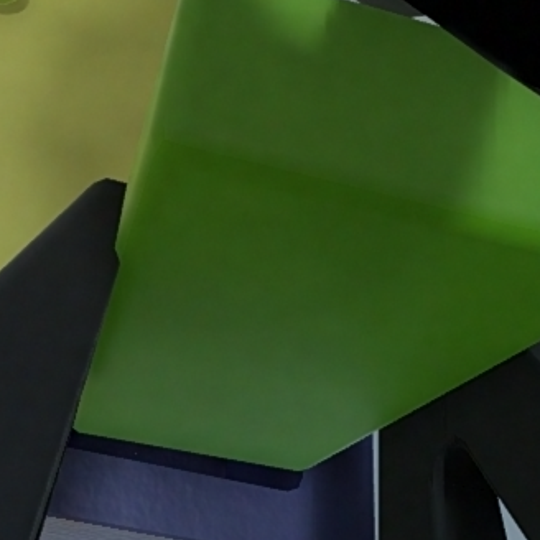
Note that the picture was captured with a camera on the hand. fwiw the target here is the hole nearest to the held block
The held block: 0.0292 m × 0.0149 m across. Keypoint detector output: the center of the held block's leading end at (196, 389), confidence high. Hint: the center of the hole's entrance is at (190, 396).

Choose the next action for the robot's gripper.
Swing the held block's back end 3° to the right, pivoting on its leading end. Then push it straight in.
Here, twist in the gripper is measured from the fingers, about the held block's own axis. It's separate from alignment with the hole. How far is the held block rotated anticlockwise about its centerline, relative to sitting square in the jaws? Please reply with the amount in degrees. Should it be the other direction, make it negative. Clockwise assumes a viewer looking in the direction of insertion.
1
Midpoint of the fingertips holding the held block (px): (267, 269)
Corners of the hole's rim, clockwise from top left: (86, 305), (307, 358), (302, 494), (49, 443)
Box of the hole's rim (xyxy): [49, 305, 307, 494]
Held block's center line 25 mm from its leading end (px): (256, 313)
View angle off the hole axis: 21°
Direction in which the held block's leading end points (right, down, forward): [-0.26, 0.59, 0.76]
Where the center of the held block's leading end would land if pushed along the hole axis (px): (189, 396)
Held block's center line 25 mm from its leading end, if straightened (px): (269, 313)
